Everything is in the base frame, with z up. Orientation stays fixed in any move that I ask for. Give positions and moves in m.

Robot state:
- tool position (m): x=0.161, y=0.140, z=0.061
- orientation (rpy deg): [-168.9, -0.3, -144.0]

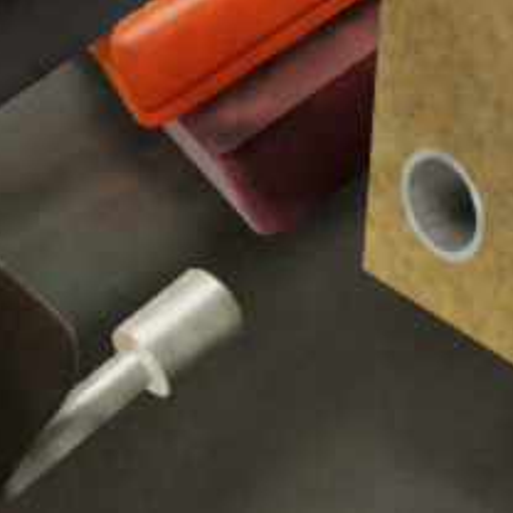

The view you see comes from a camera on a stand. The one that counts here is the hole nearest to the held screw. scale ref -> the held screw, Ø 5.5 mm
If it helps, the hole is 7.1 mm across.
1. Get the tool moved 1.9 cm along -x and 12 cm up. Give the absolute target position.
x=0.142, y=0.140, z=0.181
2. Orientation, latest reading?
[-168.9, -0.3, -144.0]
